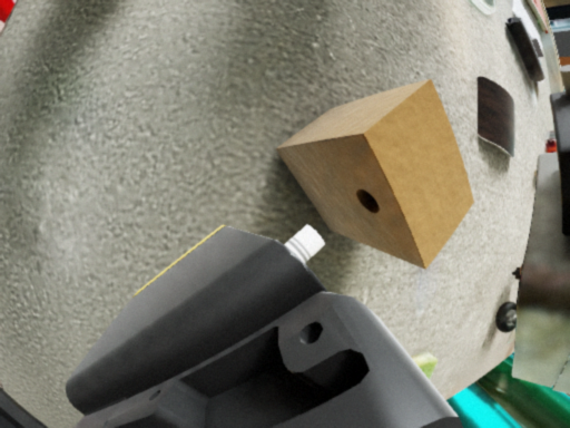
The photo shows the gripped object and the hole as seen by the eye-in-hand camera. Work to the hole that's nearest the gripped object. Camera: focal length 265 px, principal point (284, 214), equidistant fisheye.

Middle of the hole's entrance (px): (367, 201)
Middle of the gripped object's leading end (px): (315, 235)
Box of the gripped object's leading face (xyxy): [306, 224, 324, 245]
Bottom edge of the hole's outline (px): (377, 212)
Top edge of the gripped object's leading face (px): (306, 225)
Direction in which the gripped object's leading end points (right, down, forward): [0.75, -0.63, 0.19]
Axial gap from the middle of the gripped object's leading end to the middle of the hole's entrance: 30 mm
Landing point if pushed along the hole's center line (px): (364, 189)
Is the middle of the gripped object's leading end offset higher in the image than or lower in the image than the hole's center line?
Higher
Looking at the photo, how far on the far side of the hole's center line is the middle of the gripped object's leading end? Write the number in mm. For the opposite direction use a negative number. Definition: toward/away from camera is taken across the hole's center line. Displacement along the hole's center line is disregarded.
-6
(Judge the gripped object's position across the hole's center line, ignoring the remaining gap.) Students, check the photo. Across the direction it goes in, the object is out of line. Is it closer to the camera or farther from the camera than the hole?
Closer
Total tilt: 1°
